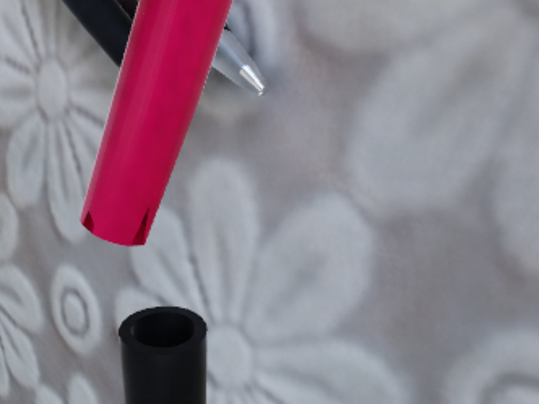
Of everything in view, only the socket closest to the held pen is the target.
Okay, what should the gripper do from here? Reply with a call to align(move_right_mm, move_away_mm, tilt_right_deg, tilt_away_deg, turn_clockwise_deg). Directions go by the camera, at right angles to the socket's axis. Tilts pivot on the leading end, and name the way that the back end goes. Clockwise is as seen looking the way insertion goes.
align(4.6, 2.6, -19, 3, 0)
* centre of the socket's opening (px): (164, 329)
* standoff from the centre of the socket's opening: 13.9 mm
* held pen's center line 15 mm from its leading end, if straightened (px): (105, 72)
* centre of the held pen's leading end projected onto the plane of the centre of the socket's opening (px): (123, 343)
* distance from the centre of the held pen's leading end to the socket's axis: 5.3 mm
